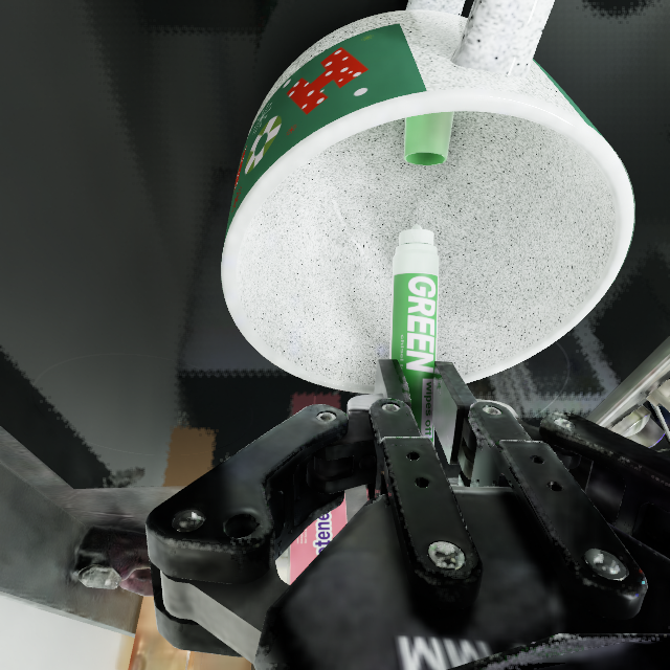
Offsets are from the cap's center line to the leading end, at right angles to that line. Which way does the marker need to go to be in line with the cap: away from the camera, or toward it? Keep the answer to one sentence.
It needs to go toward the camera.

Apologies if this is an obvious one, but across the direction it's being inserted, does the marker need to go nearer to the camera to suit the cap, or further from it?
nearer

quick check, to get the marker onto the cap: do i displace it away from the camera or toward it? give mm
toward the camera, 8.5 mm

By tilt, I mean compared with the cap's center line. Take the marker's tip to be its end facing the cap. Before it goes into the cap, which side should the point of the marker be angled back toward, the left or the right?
It should be angled back toward the right.

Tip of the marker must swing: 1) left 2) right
2

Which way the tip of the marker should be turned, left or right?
It should be turned to the right.

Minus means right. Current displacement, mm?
0.9 mm

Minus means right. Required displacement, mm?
-0.9 mm

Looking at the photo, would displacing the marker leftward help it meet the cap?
No

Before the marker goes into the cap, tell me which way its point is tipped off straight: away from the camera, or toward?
Away

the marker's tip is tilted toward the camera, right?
no
